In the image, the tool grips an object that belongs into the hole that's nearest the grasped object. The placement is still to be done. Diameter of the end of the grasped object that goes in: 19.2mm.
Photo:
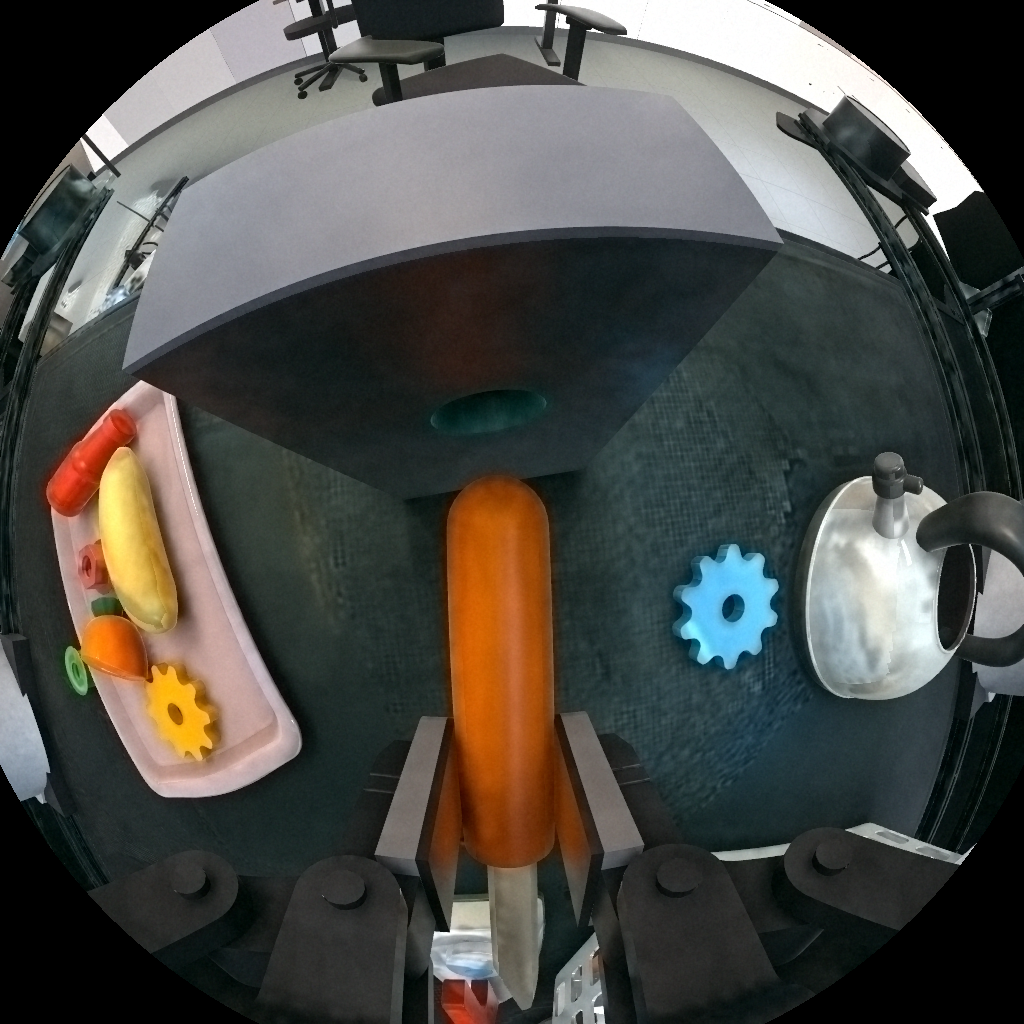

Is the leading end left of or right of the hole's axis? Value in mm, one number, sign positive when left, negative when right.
0

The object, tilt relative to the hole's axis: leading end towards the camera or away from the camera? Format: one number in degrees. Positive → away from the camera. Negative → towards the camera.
3.8

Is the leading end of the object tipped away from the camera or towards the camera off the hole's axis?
Away

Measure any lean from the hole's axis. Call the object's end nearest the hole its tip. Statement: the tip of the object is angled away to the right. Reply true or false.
true

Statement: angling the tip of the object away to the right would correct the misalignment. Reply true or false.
false

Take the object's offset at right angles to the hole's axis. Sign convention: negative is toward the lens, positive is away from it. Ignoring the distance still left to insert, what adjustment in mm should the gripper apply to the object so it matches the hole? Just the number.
-2

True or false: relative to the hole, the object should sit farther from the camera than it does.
False
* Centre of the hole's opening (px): [488, 414]
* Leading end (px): [496, 476]
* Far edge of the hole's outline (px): [491, 431]
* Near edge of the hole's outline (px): [485, 391]
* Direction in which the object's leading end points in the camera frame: [-0.03, -0.99, 0.15]
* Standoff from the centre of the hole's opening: 12 mm
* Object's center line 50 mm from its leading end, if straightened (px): [540, 726]
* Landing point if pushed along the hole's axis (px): [486, 417]
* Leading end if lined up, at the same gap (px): [498, 474]
